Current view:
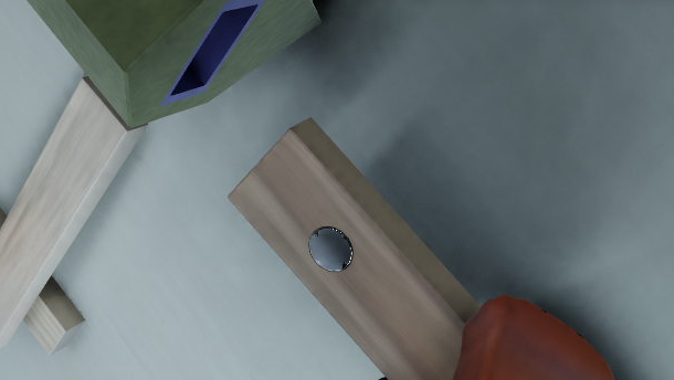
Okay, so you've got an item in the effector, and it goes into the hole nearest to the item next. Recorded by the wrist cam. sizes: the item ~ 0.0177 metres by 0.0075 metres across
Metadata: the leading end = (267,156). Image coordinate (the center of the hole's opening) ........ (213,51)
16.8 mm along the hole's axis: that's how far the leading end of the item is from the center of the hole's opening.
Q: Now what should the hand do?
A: Tilt the item's back end 6° toward the viewer, pivoting on its leading end. Twist it 7° anticlockwise, as seen from its back end. Move the item 0.0041 m to the right and 0.0064 m toward the viewer. Then guide it straight in.
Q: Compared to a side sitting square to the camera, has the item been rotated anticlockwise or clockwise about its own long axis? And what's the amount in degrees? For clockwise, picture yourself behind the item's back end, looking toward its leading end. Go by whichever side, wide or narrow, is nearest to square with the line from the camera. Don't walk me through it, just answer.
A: 33° anticlockwise
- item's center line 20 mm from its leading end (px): (351,250)
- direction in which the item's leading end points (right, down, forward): [-0.67, -0.75, 0.05]
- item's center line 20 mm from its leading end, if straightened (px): (348,252)
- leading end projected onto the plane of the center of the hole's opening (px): (202,79)
